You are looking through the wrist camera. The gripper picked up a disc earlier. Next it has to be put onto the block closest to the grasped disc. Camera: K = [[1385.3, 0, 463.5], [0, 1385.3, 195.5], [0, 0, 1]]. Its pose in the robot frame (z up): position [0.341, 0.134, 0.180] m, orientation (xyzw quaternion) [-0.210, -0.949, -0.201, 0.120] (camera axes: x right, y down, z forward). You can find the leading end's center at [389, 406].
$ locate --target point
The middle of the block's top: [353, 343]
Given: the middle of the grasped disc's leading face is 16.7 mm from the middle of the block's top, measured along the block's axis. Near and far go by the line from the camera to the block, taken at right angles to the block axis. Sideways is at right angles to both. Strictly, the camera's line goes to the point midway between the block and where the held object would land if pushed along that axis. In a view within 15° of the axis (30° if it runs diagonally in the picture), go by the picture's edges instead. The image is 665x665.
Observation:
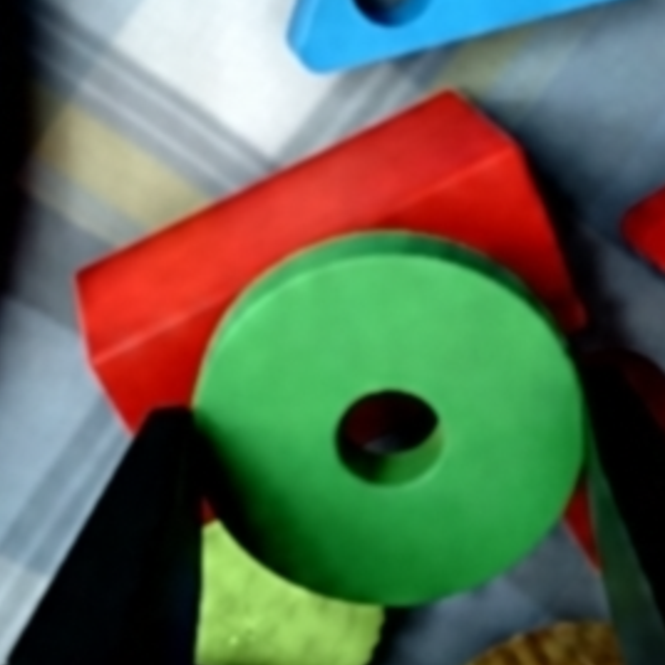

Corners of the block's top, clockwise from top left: [82, 360], [520, 140], [593, 328], [190, 541]
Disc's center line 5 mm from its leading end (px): [390, 427]
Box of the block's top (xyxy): [82, 140, 593, 541]
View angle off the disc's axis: 27°
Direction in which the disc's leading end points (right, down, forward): [-0.05, -0.32, 0.95]
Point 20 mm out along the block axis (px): [396, 418]
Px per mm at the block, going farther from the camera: 6.9
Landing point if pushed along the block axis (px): [355, 345]
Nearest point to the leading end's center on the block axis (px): [388, 404]
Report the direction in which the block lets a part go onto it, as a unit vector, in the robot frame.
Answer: [0.00, 0.00, -1.00]
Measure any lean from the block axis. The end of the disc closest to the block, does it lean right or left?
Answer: It leans right.
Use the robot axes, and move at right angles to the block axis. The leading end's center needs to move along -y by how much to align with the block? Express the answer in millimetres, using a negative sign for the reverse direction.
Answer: 0
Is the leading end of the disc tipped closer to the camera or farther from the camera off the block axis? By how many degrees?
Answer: Farther, 8°
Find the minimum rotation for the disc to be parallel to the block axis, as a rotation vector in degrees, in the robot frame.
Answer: [-7, -13, 0]
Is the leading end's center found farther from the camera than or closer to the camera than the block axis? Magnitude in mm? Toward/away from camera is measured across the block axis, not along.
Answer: 0 mm
